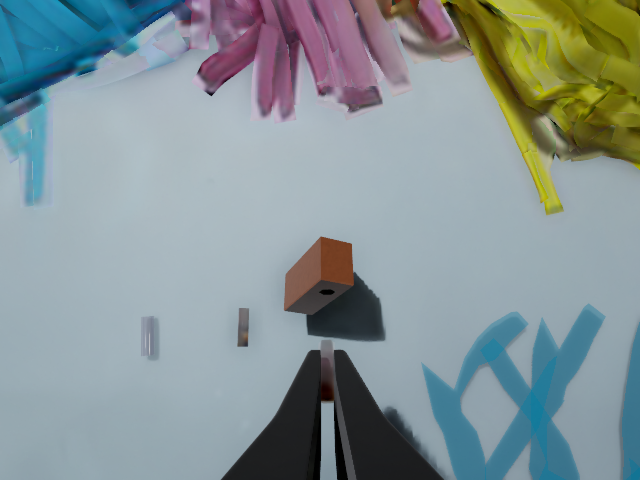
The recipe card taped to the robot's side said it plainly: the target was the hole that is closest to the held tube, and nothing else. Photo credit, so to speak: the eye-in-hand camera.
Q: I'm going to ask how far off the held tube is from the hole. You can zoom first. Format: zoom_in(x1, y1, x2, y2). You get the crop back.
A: zoom_in(220, 210, 430, 420)
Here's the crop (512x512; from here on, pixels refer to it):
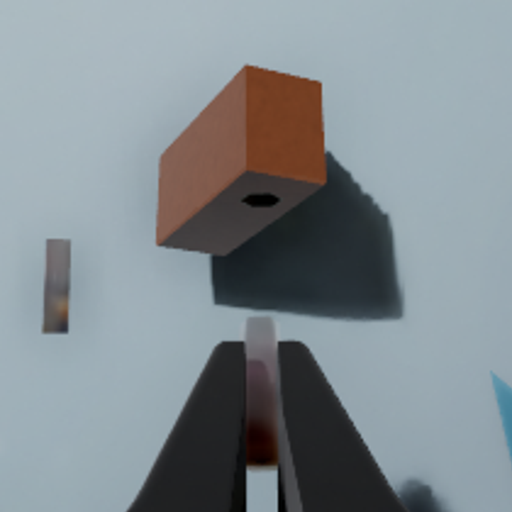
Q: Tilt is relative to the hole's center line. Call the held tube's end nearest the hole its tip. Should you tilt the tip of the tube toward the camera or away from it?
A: toward
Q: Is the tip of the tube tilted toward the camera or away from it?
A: away
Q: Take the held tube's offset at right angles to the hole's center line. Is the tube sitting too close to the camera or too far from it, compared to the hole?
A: Too close
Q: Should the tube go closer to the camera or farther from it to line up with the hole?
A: Farther
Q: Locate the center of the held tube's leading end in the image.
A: x=260, y=324
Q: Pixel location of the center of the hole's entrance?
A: x=261, y=200
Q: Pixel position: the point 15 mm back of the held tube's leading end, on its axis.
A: x=262, y=447
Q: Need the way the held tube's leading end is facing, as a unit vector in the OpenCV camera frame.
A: [0.00, -0.75, 0.66]
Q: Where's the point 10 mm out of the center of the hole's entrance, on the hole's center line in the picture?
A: x=261, y=268
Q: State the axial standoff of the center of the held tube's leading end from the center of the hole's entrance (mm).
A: 19.5 mm
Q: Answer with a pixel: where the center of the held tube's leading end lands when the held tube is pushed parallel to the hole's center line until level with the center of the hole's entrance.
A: x=258, y=178
